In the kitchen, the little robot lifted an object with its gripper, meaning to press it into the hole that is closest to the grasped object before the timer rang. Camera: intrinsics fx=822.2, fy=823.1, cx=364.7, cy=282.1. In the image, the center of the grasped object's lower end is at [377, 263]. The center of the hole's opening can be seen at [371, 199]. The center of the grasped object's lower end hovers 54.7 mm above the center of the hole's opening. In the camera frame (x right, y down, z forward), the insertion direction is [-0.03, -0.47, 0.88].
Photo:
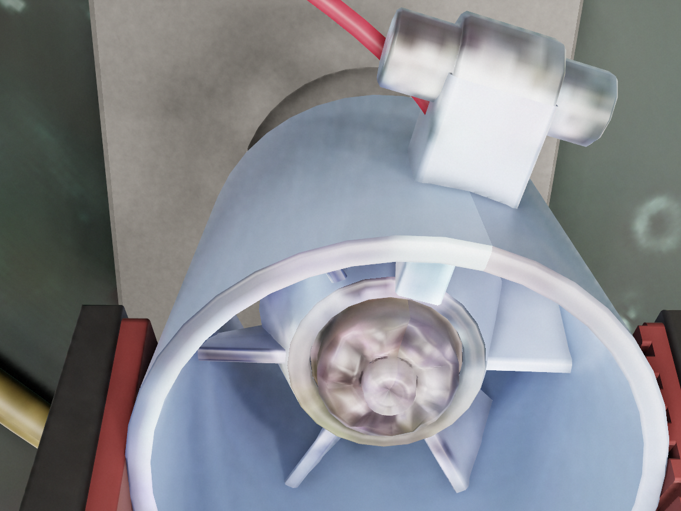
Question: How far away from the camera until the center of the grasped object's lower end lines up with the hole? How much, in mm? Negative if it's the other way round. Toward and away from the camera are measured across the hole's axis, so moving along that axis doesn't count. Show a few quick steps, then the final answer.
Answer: Leading end at [377, 263], hole at [371, 199]
Gap along the axis ≈ 54.7 mm
Pushed straight in, it lands at [367, 154]
Its miss has a component of 45.2 px nearer to the camera
Scale that way ≈ 4.17 px/mm
Offset = 45.2 / 4.17 = 10.8 mm
So: 10.8
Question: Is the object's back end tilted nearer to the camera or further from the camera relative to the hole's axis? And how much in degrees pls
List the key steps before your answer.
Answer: Leading end at [377, 263]
50 mm back along its center line: [395, 455]
If it were straight, that would be at [395, 463]
The difference has a component of 7.7 px nearer to the camera
At about 7.08 px/mm, that's 7.7 / 7.08 = 1.1 mm
Its back end leans asin(1.1 / 50) = 1° that way, so its leading end points further from the camera
So: nearer, 1°
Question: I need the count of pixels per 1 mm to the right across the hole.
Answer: 4.4
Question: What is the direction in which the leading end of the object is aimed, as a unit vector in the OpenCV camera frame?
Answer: [-0.03, -0.45, 0.89]
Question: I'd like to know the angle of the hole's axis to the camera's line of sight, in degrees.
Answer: 22°
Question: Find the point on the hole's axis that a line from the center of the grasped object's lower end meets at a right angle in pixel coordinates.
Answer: [382, 319]
